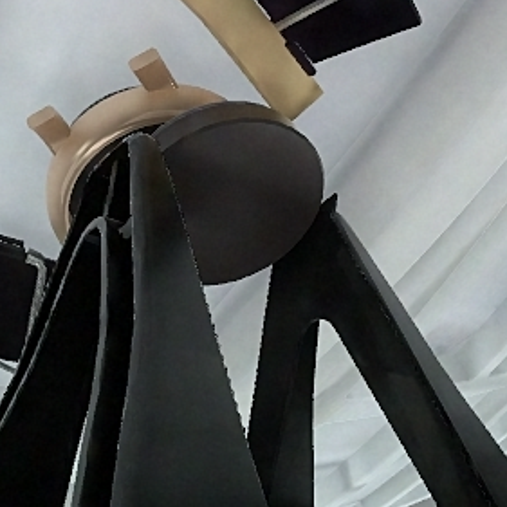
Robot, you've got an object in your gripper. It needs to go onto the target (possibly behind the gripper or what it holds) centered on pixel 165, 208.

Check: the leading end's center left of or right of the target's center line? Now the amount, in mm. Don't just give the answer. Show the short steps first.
Leading end at [218, 188], target at [165, 208]
Gap along the axis ≈ 2.0 mm
Pushed straight on, it lands at [214, 181]
Its miss has a component of 55.4 px right
Scale that way ≈ 5.69 px/mm
Offset = 55.4 / 5.69 = 9.7 mm
=> Right, 9.7 mm

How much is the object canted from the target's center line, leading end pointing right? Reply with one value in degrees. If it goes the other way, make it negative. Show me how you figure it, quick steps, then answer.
Leading end at [218, 188]
10 mm back along its center line: [237, 224]
If it were straight, that would be at [237, 224]
The difference has a component of 0.3 px right
At about 6.33 px/mm, that's 0.3 / 6.33 = 0.0 mm
Its tail end leans asin(0.0 / 10) = 0° that way
=> 0

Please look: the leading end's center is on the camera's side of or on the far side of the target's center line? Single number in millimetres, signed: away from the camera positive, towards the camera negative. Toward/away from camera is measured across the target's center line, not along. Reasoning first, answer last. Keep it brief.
Leading end at [218, 188], target at [165, 208]
Gap along the axis ≈ 2.0 mm
Pushed straight on, it lands at [214, 181]
Its miss has a component of 4.5 px towards the camera
Scale that way ≈ 4.37 px/mm
Offset = 4.5 / 4.37 = 1.0 mm
=> -1.0

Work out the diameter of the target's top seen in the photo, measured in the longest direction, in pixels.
220 px

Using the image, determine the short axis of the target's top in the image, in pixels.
171 px

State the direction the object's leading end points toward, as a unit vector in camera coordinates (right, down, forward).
[-0.35, -0.58, 0.74]
